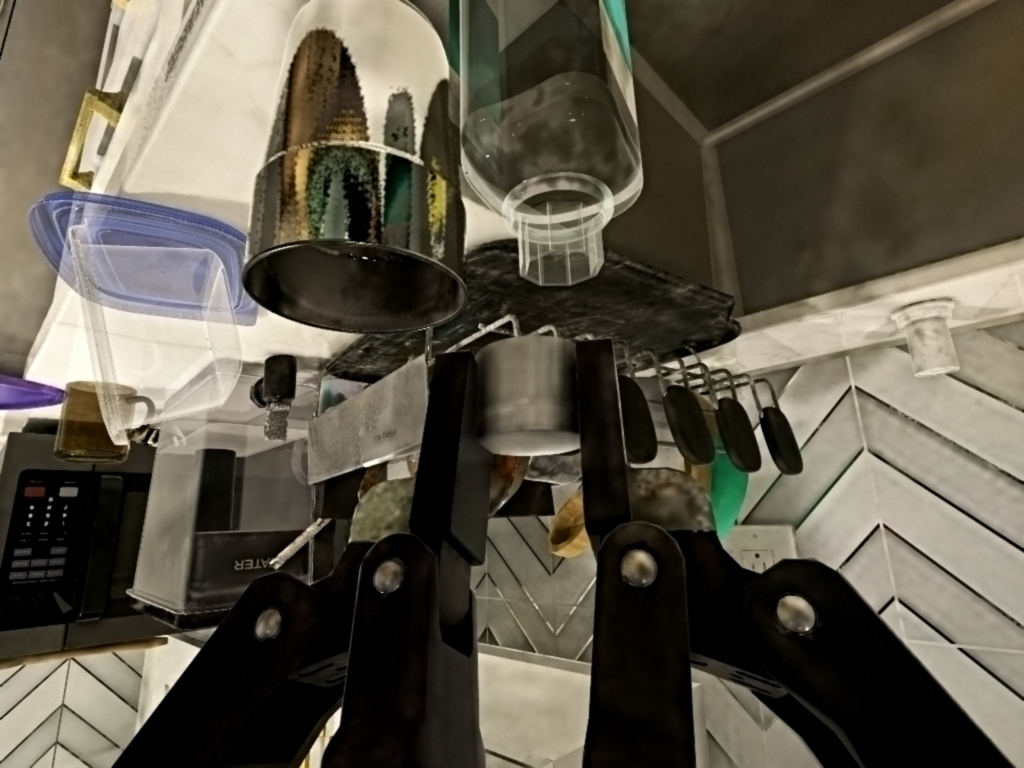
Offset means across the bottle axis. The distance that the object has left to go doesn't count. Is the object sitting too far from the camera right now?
Yes

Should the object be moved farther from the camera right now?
No

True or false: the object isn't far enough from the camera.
False

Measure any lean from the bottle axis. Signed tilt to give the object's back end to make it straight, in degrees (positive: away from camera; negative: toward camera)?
+5°

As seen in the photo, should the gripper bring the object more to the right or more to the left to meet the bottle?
It should bring it more to the right.
